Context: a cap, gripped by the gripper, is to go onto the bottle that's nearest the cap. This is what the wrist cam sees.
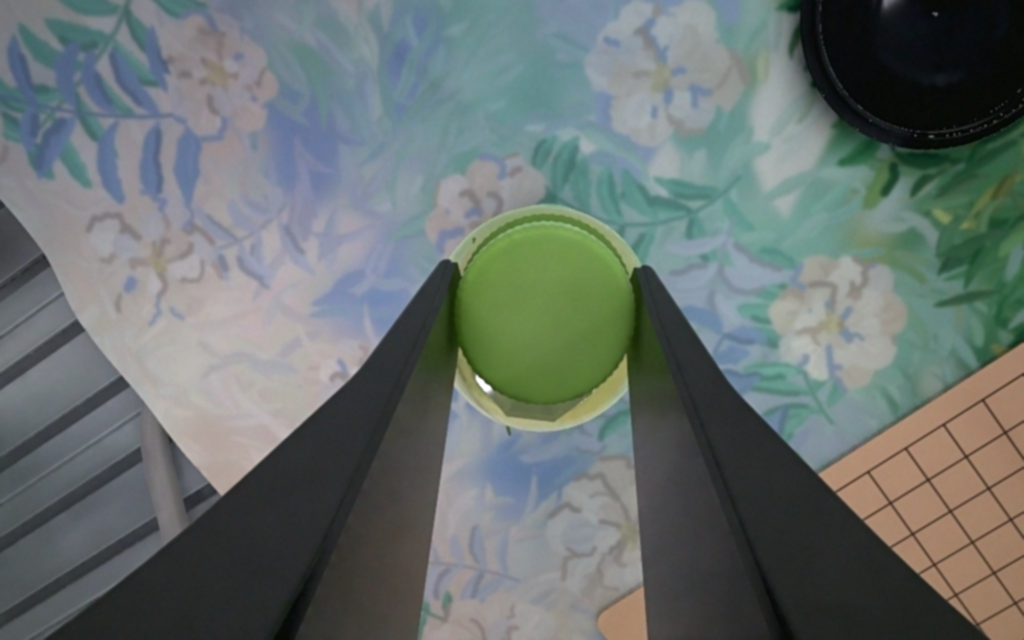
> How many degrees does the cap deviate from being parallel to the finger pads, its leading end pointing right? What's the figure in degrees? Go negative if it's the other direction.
0
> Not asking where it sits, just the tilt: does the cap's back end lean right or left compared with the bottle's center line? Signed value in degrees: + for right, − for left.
1
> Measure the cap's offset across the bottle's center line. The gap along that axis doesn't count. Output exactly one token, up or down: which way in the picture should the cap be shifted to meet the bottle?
down
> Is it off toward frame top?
Yes
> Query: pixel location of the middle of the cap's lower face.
(544, 301)
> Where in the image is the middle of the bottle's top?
(537, 363)
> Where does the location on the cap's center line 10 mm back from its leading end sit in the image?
(544, 310)
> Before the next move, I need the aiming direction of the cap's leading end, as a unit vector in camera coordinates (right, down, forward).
[0.05, -0.18, 0.98]
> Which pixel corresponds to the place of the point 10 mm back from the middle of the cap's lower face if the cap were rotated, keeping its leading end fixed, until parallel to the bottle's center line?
(543, 309)
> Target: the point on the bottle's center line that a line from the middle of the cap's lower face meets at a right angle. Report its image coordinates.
(535, 377)
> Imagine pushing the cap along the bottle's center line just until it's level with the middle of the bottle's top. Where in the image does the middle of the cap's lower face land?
(545, 293)
